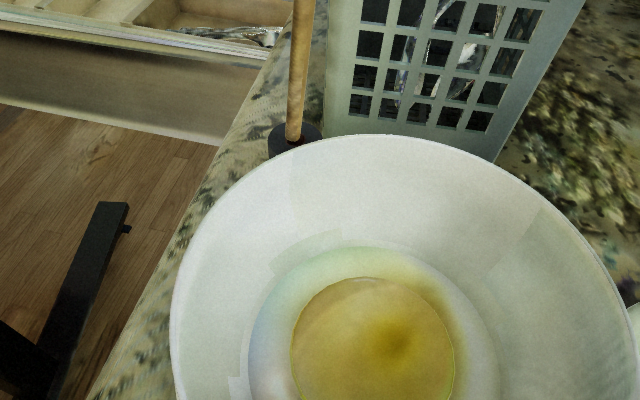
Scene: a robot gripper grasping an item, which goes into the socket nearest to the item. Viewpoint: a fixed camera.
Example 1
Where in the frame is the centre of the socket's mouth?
[295, 139]
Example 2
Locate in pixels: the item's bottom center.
[292, 136]
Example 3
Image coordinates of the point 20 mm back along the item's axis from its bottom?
[296, 96]
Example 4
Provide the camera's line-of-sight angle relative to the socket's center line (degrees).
46
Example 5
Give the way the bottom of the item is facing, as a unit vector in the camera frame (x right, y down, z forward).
[-0.11, 0.46, 0.88]
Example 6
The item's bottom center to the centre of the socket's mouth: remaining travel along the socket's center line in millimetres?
10.0 mm
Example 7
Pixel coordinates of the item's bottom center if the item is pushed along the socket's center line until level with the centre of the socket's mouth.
[292, 156]
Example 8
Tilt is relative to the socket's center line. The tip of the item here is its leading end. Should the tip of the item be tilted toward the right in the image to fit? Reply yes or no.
yes
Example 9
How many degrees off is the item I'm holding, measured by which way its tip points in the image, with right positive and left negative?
-3°
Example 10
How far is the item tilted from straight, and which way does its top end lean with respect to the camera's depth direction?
11 degrees, top end toward the camera
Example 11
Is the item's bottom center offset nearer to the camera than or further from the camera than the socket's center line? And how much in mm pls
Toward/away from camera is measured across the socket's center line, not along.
9.0 mm nearer
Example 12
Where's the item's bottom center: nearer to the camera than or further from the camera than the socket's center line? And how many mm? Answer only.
9.0 mm nearer
